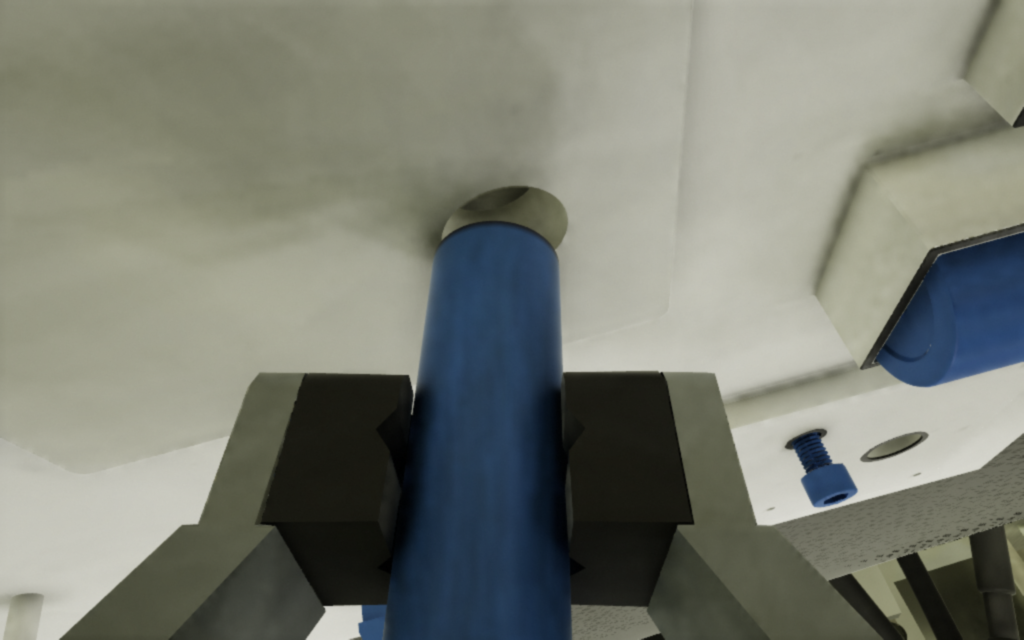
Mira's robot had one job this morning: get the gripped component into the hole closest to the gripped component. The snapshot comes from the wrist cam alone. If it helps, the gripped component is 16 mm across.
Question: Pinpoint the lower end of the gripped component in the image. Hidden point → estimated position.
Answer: [496, 264]

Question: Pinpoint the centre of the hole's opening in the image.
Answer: [505, 235]

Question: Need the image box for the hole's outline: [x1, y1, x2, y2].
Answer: [442, 187, 567, 276]

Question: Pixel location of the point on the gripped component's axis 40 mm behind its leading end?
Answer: [480, 591]

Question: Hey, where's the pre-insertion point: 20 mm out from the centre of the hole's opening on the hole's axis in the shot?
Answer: [542, 361]

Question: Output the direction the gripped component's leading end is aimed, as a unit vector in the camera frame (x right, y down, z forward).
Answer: [0.02, -0.78, 0.63]

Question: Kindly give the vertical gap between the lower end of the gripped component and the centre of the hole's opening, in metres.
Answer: 0.0050 m

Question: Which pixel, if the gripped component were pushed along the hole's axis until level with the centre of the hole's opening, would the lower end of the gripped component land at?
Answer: [488, 236]

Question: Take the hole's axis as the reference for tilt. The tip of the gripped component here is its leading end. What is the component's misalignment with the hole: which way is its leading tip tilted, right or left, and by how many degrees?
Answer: Right, 13 degrees

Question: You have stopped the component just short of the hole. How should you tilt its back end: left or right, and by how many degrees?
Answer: Right, 13°

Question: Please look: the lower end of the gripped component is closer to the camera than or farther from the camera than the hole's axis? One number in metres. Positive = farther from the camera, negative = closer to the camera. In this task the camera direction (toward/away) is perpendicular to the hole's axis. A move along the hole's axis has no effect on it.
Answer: -0.0007

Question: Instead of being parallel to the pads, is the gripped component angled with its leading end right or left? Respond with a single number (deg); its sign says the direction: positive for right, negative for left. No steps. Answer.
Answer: 1

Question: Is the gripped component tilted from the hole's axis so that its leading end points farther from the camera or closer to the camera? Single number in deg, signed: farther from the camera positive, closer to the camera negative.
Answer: 6

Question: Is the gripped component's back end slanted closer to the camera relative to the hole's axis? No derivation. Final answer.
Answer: Yes
